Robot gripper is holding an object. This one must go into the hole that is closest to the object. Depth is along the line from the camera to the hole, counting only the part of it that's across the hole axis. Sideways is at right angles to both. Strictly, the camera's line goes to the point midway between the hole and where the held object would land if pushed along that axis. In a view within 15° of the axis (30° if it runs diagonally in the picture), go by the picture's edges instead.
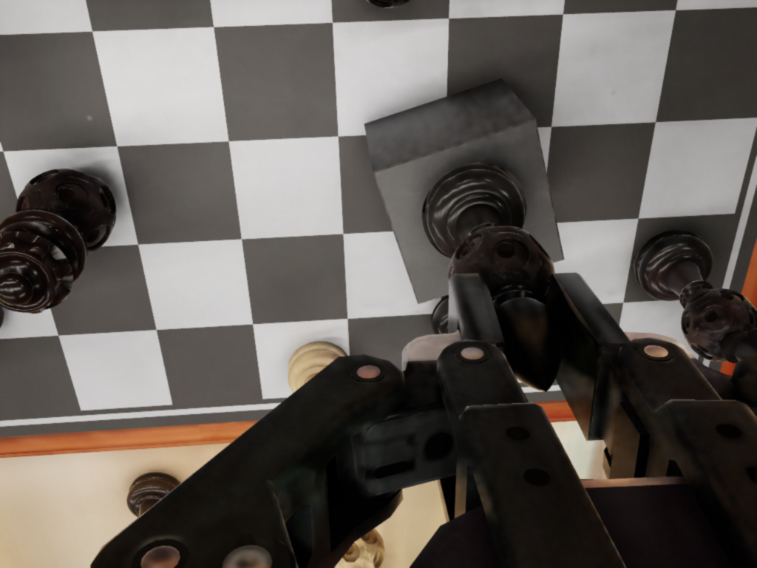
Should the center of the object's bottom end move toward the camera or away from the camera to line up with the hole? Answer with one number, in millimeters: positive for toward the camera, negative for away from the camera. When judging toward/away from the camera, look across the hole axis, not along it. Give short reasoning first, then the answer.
Leading end at (470, 206), hole at (474, 214)
Gap along the axis ≈ 4.8 mm
Pushed straight in, it lands at (468, 200)
Its miss has a component of 15.4 px toward the camera
Scale that way ≈ 2.82 px/mm
Offset = 15.4 / 2.82 = 5.5 mm
Answer: -5.5

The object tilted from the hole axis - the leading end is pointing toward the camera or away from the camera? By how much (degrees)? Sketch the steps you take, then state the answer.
If it were straight, the object would be seen about 27° from end-on
It's seen about 26° from end-on
Its back end leans 27 - 26 = 1° toward the camera, so its leading end points away from the camera
Answer: 1 degree away
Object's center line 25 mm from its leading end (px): (484, 243)
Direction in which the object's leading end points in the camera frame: [-0.04, -0.50, 0.87]
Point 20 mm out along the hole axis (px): (487, 242)
